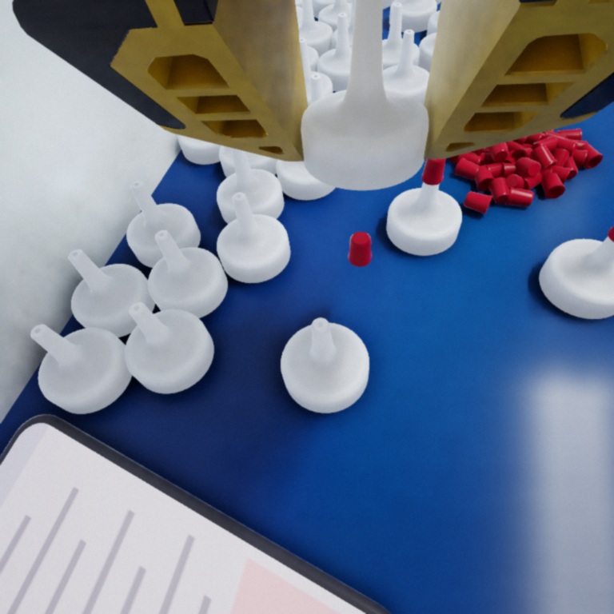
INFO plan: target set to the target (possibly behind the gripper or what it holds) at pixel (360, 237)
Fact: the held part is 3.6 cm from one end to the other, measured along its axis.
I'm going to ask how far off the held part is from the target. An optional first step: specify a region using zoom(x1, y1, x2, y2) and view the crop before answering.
zoom(160, 0, 480, 320)
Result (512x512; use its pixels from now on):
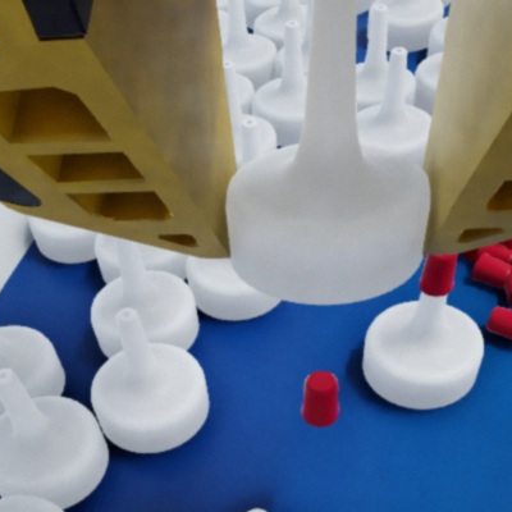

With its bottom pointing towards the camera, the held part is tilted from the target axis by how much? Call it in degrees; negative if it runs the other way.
7.7

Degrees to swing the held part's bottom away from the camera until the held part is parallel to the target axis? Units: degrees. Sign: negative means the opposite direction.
7.7
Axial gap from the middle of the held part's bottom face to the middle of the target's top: 34.0 mm
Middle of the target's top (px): (321, 380)

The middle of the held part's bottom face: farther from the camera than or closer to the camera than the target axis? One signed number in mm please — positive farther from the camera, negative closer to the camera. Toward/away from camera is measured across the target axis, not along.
-1.5

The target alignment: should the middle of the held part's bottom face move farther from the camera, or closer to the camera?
Farther
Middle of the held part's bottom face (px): (324, 249)
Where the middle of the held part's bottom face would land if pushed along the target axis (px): (320, 386)
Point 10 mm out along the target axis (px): (322, 346)
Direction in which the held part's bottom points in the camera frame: [0.07, 0.65, 0.76]
